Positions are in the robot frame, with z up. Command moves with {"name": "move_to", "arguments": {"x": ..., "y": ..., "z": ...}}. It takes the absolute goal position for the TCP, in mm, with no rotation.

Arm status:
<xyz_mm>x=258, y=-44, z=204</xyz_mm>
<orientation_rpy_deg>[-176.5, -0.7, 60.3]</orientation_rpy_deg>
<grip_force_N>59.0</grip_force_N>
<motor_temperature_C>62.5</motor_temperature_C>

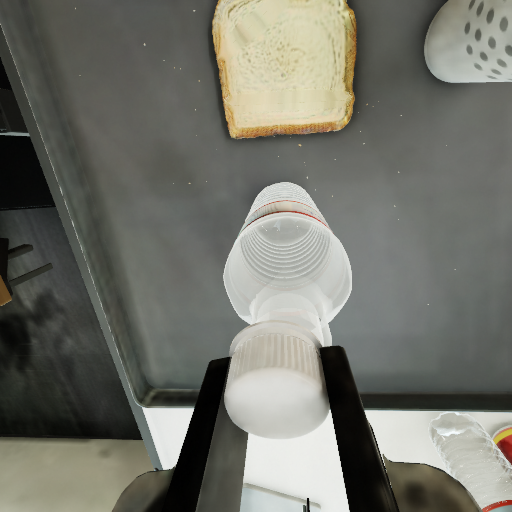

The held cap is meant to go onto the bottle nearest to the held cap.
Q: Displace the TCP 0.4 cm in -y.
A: {"name": "move_to", "arguments": {"x": 258, "y": -48, "z": 204}}

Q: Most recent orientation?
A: [-176.5, -0.7, 60.3]
